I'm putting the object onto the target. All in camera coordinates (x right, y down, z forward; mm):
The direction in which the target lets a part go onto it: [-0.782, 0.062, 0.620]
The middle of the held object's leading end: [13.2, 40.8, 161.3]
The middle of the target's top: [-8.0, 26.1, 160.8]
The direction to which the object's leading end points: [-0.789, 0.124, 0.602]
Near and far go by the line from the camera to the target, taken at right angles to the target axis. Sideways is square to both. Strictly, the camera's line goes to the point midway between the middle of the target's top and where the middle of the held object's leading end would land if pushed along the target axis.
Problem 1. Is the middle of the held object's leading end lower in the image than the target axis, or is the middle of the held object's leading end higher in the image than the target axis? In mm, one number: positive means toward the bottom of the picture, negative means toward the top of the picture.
+13
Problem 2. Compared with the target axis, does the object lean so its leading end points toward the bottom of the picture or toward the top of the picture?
down
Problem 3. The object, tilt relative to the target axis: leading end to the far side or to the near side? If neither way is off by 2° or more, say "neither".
neither
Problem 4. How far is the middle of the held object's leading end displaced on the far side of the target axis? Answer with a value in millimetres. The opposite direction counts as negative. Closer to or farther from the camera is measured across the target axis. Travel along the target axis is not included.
+17
